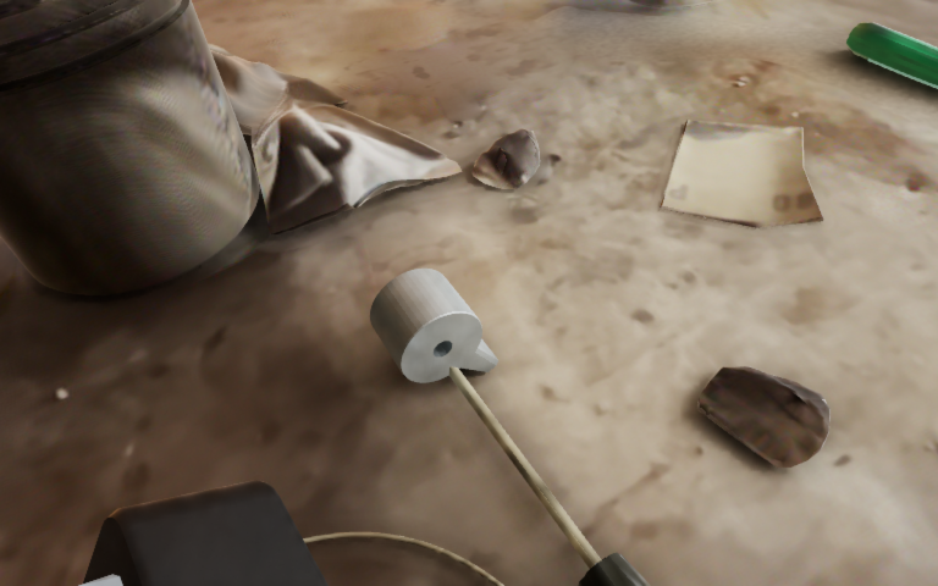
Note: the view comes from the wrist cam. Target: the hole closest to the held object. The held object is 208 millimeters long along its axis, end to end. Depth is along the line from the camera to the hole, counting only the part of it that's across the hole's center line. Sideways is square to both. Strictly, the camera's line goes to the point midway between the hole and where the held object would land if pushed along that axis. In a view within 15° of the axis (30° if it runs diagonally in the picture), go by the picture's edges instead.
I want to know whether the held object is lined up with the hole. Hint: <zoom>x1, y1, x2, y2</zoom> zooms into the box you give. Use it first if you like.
<zoom>400, 320, 530, 450</zoom>
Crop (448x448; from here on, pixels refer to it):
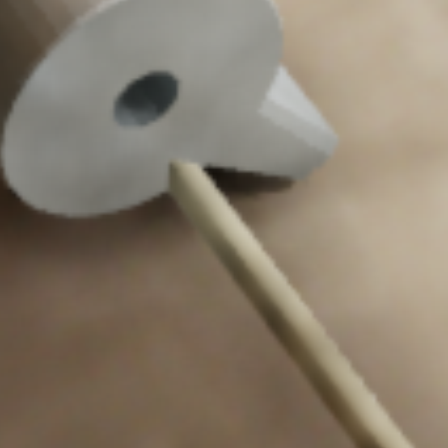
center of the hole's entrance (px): [146, 100]
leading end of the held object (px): [169, 159]
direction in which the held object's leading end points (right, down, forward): [-0.51, -0.59, 0.63]
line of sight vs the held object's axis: 55 degrees
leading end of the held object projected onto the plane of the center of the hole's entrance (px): [156, 140]

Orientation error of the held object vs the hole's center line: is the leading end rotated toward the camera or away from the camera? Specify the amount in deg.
0 degrees

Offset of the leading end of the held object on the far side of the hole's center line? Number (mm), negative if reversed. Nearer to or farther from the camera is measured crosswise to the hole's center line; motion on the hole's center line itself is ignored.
6.5

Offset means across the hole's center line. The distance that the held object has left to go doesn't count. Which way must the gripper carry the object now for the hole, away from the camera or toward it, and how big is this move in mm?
Toward the camera, 6.5 mm.
